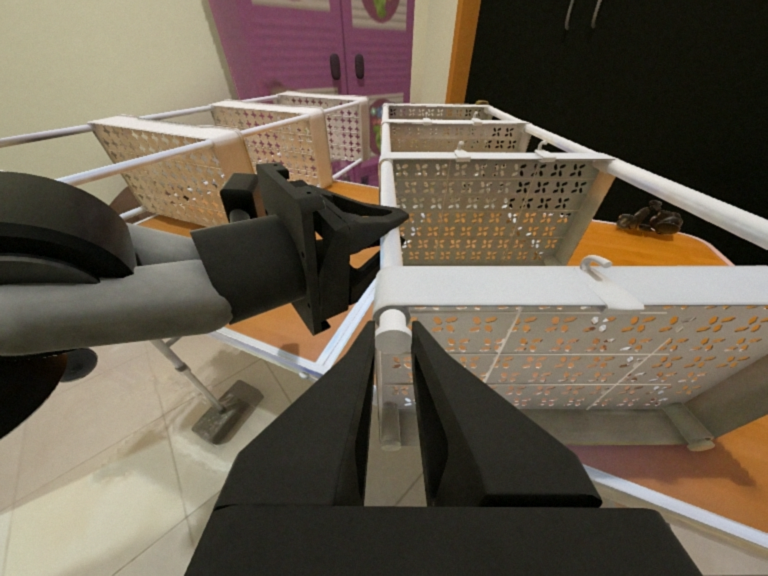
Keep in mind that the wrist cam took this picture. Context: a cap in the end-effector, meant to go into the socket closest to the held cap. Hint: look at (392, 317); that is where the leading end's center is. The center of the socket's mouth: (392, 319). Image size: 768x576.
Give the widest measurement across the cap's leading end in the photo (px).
26

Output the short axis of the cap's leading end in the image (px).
17

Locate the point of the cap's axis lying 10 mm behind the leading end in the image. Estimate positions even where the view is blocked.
(392, 332)

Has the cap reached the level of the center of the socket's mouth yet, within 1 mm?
Yes

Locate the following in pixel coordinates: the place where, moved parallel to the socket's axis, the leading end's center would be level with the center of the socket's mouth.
(392, 316)

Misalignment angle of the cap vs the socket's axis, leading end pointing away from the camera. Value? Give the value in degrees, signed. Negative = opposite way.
+1

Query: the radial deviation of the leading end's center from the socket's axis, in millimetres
2
